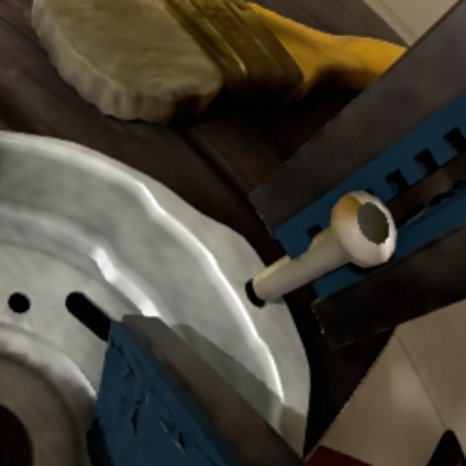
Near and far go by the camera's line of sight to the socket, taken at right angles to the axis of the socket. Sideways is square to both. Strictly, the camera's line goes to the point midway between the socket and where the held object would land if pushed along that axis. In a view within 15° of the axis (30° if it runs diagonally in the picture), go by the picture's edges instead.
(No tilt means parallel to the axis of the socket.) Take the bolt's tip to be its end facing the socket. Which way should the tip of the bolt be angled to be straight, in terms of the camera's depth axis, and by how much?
Toward the camera, 18°
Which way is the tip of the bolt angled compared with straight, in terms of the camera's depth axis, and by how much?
Away from the camera, 18°
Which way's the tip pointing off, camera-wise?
Away from the camera.
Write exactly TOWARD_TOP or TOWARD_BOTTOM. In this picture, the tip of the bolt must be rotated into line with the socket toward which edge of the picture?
TOWARD_BOTTOM
